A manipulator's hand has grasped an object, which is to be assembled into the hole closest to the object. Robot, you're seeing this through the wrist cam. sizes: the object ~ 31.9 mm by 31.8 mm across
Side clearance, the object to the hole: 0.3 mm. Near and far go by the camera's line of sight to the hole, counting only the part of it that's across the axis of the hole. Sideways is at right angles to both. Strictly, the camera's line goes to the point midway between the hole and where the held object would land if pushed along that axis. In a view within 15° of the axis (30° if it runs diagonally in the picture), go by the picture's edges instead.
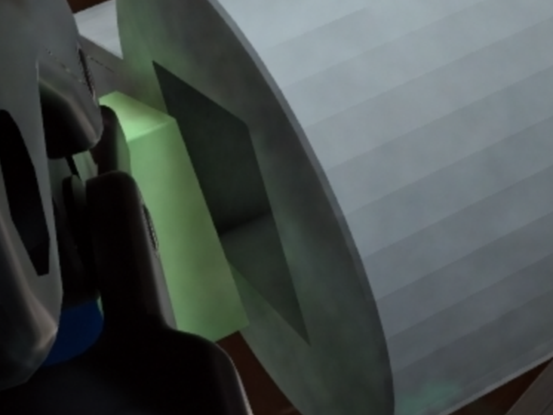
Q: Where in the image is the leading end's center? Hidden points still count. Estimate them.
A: (177, 196)
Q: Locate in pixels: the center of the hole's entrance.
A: (224, 190)
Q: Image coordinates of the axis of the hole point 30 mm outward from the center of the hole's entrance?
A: (28, 279)
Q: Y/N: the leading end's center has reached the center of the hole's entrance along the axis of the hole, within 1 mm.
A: No
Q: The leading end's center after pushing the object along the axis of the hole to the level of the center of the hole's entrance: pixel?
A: (194, 188)
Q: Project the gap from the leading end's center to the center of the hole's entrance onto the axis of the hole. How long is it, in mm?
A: 3.1 mm
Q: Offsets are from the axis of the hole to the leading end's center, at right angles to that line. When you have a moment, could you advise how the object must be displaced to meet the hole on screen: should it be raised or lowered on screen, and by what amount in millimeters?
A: Lowered, 2.1 mm
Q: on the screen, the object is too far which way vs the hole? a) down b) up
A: b
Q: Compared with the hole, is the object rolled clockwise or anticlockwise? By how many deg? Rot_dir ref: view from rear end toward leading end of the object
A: 10 degrees anticlockwise
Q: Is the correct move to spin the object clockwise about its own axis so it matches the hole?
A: Yes
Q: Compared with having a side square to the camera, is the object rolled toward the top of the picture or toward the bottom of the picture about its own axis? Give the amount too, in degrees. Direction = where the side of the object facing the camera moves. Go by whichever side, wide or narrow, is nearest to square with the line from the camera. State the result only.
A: 20 degrees down
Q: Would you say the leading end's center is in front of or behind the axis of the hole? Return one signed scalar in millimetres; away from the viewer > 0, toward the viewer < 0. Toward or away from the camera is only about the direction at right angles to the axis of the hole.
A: 15.7
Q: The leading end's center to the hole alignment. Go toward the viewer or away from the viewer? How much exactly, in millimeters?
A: 15.7 mm toward
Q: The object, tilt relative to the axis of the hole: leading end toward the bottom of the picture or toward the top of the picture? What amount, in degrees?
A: 0 degrees
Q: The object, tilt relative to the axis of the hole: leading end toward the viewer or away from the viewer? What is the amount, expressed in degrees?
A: 0 degrees
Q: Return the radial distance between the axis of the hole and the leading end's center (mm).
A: 15.8
